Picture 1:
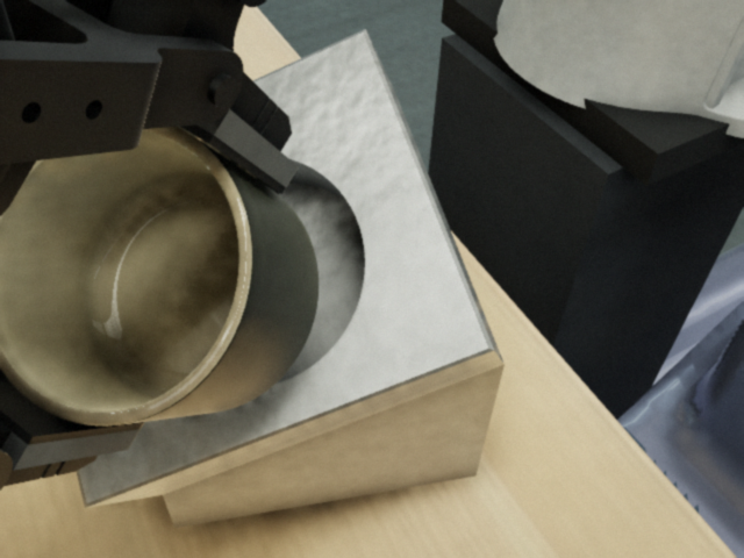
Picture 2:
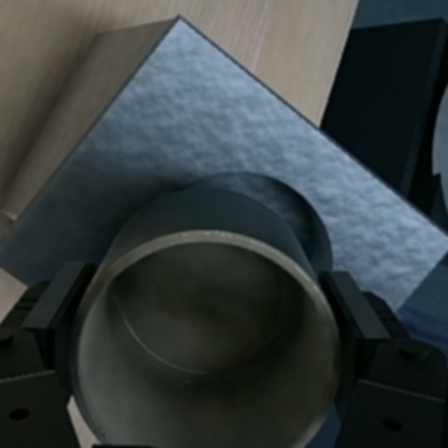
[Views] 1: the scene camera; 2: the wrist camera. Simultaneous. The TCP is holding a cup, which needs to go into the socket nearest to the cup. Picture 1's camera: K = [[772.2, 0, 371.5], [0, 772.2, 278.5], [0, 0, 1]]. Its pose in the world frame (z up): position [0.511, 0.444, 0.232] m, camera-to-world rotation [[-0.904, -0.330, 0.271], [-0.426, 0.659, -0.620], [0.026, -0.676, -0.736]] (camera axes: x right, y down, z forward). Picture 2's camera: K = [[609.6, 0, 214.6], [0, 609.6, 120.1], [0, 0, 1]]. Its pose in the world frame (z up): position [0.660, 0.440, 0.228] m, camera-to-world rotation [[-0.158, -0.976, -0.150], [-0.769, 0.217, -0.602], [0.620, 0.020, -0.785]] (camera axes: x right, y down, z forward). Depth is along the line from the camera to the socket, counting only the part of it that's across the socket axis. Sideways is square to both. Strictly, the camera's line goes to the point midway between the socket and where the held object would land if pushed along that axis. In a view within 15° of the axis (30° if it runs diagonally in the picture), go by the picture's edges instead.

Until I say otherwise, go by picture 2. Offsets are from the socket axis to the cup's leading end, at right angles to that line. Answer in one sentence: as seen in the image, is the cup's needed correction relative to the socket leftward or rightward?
Its needed correction is rightward.
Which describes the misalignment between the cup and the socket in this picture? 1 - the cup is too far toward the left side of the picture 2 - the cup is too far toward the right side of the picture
1
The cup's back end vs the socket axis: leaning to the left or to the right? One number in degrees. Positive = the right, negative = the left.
-3.8
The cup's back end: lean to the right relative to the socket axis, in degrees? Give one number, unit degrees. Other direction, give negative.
-3.8
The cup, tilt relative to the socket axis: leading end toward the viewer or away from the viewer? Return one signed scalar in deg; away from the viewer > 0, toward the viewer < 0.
0.9
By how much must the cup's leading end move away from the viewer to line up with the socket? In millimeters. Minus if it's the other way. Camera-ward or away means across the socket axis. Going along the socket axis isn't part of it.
2.4
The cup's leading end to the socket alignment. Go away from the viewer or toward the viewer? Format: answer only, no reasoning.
Away
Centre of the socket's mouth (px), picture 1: (249,268)
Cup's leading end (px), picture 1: (205,290)
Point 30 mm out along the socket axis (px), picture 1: (195,239)
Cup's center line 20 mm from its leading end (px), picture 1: (160,279)
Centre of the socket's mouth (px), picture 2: (234,269)
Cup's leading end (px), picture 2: (205,286)
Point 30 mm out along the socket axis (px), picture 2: (247,316)
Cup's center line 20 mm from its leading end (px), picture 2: (205,321)
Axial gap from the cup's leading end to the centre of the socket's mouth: 13.1 mm
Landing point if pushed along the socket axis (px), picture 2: (203,268)
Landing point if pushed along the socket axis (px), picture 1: (228,299)
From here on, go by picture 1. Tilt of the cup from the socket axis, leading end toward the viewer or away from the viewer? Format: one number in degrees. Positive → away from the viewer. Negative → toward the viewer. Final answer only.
-0.4
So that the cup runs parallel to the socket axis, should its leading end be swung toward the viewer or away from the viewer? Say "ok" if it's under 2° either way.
ok
